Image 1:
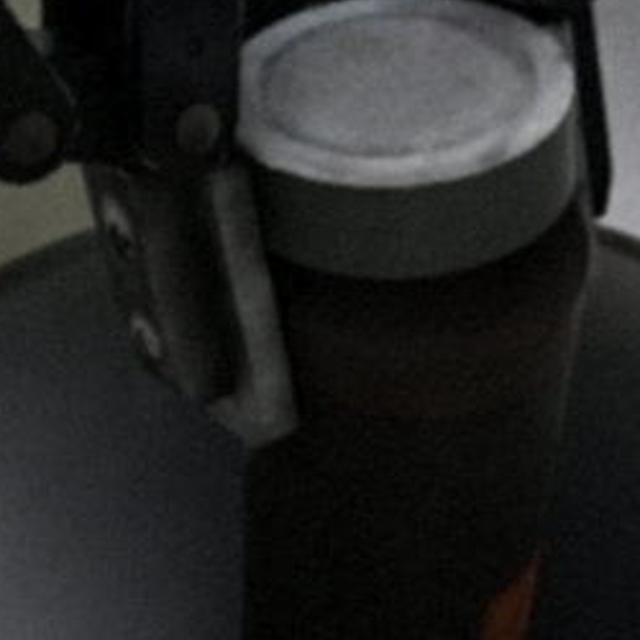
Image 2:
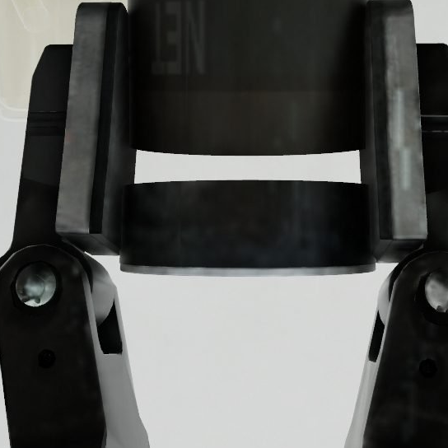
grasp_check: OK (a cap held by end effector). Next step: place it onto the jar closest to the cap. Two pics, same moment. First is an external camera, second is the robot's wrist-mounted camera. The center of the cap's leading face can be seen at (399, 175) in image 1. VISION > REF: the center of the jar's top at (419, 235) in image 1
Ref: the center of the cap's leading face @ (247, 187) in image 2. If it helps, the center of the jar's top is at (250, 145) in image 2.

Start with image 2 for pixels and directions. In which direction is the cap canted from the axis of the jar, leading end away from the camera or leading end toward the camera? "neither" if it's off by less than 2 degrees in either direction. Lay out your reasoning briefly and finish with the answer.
Leading end at (247, 187)
10 mm back along its center line: (247, 250)
If it were straight, that would be at (248, 249)
The difference has a component of 2.3 px toward the camera
At about 1.28 px/mm, that's 2.3 / 1.28 = 1.8 mm
Its back end leans asin(1.8 / 10) = 10° that way, so its leading end points away from the camera
Answer: Away
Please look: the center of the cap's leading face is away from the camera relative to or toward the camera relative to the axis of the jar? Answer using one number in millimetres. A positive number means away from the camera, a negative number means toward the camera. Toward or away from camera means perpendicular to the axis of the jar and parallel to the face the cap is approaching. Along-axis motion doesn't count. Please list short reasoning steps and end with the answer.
Image 2: leading end at (247, 187), jar at (250, 145)
Image 1: leading end at (399, 175), jar at (419, 235)
Let g be the gap along the axis, d the offset away from image 2's camera, and s the offset to the right in image 2
s ≈ -0.5 mm
In image 2 it looks 6.8 mm out along the axis: 1.0 g - 0.08 d = 6.8
In image 1 it looks -2.9 mm across the axis (right is positive): 0.61 d + 0.79 s = -2.9
Solving: g = 6.5 mm, d = -4.1 mm
Answer: -4.1
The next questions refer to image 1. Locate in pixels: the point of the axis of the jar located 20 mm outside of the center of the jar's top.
(431, 105)
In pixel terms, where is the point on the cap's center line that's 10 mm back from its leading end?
(395, 102)
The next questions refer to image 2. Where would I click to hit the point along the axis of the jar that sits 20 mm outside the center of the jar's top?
(251, 265)
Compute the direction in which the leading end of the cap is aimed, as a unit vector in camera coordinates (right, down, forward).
[0.00, -0.99, 0.17]
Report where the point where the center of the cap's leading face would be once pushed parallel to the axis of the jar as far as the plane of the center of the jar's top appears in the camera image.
(247, 147)
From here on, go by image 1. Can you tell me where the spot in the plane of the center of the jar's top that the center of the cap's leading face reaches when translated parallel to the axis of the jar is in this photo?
(396, 215)
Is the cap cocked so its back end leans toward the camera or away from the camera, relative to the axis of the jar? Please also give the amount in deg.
Away, 8 degrees
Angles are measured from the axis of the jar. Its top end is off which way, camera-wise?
Away from the camera.
